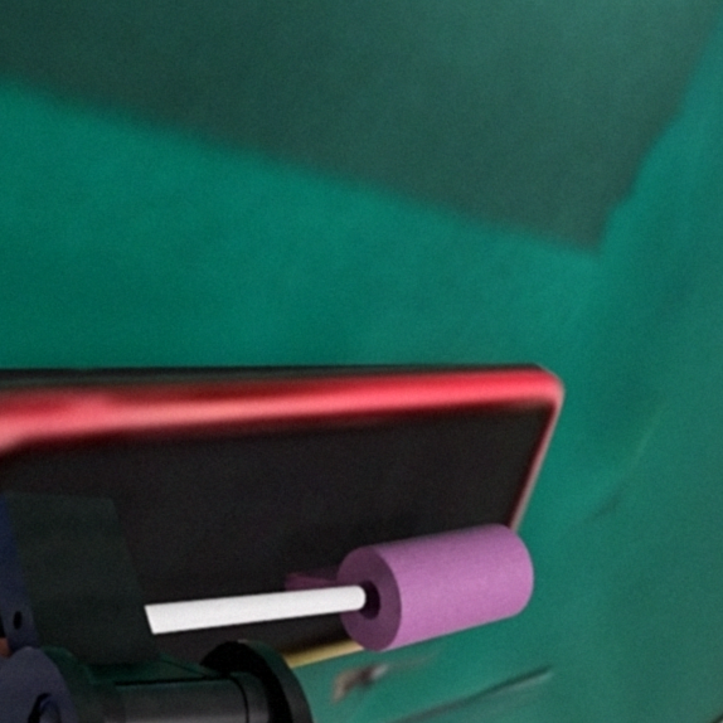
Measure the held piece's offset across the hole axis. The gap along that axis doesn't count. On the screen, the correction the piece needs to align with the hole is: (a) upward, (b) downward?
(b) downward

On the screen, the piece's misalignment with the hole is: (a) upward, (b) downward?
(a) upward

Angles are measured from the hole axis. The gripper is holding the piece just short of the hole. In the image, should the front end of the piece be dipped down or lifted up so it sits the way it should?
up

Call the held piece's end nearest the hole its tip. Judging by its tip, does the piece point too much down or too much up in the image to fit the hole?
down

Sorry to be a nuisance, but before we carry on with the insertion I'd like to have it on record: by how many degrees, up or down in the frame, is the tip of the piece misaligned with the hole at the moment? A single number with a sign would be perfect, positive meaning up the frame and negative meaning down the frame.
-4°

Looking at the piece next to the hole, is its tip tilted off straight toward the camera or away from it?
Its tip is tilted off away from the camera.
